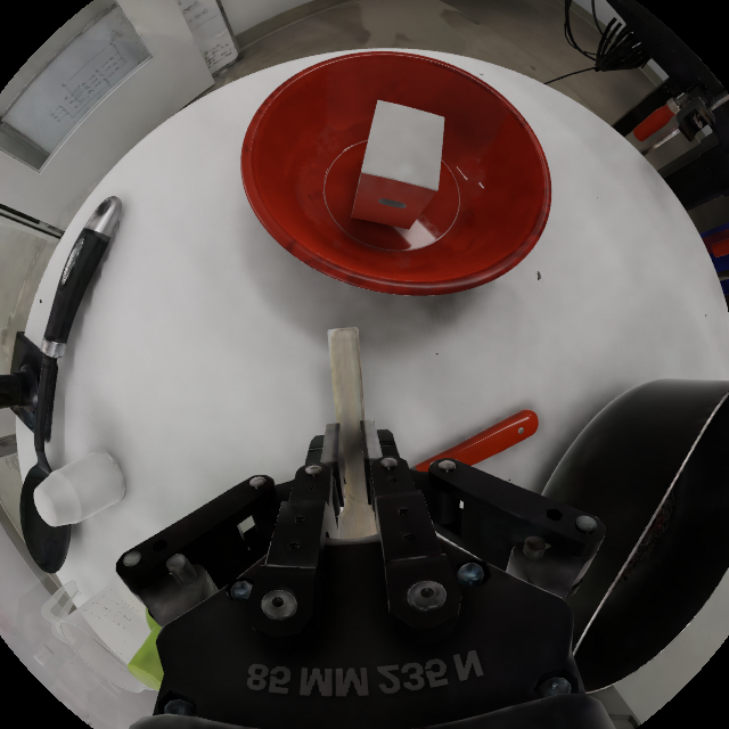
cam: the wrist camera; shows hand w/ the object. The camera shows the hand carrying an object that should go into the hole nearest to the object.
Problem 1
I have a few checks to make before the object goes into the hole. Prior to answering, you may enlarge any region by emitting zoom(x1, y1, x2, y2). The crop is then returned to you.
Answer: zoom(160, 100, 520, 460)
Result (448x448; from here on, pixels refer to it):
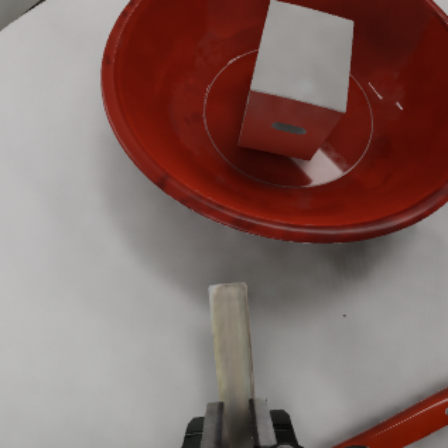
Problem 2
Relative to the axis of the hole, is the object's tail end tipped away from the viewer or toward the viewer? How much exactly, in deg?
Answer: 0.6° away
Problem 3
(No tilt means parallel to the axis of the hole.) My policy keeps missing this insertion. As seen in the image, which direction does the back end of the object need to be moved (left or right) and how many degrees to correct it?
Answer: Left, 14.5 degrees
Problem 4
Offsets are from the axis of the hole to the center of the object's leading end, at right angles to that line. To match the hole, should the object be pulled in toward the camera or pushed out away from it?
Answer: Pushed out
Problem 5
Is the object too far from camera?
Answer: No
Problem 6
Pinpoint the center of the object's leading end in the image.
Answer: (227, 283)
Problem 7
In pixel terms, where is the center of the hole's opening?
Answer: (288, 128)
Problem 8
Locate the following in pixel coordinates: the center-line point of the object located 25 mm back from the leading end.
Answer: (233, 352)
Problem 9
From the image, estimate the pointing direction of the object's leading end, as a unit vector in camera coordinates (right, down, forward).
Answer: [-0.09, -1.00, -0.04]
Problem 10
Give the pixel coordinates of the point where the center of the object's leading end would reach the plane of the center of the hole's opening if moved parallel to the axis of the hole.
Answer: (258, 113)
